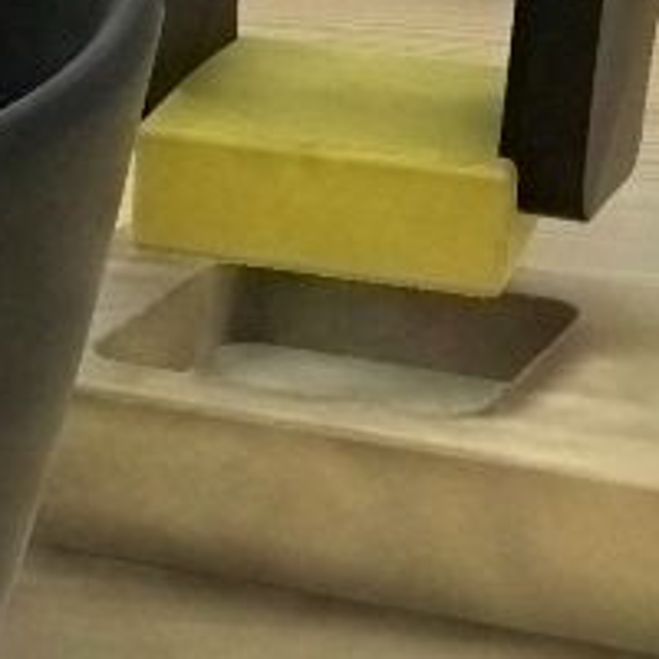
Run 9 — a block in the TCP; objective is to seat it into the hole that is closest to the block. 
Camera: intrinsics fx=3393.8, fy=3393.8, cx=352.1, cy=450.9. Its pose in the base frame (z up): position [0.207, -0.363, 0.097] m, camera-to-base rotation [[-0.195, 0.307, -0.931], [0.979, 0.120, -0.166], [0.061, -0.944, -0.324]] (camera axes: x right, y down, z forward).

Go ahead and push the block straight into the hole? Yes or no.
No. Swing the block's tail end 3° farther from the camera, pivoting on its lower end. Twist it 7° clockwise, as seen from its tail end. Then slide it straight in.
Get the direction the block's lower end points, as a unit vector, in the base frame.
[-0.05, -0.02, -1.00]
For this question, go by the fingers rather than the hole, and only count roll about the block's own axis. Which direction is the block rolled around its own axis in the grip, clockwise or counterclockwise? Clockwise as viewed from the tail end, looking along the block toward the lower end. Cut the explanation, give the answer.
counterclockwise
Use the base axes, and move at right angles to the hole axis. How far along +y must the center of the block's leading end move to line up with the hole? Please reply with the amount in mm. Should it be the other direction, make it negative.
0
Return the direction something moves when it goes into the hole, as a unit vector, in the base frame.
[0.00, 0.00, -1.00]
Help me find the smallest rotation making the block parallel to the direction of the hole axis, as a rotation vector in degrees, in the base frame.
[1, -3, 0]
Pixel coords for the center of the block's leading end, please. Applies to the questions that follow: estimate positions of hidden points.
(351, 221)
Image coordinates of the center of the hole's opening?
(344, 328)
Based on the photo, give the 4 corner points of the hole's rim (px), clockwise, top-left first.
(75, 354), (234, 249), (591, 303), (471, 419)
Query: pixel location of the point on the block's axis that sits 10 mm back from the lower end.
(359, 106)
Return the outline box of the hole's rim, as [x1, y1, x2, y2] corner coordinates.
[75, 249, 591, 419]
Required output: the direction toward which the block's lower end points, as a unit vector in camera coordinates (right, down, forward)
[-0.07, 0.93, 0.37]
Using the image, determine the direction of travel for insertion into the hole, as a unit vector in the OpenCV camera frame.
[-0.06, 0.94, 0.32]
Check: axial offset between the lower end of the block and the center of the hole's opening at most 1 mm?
no
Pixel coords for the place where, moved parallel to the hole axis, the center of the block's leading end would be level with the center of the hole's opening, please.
(344, 329)
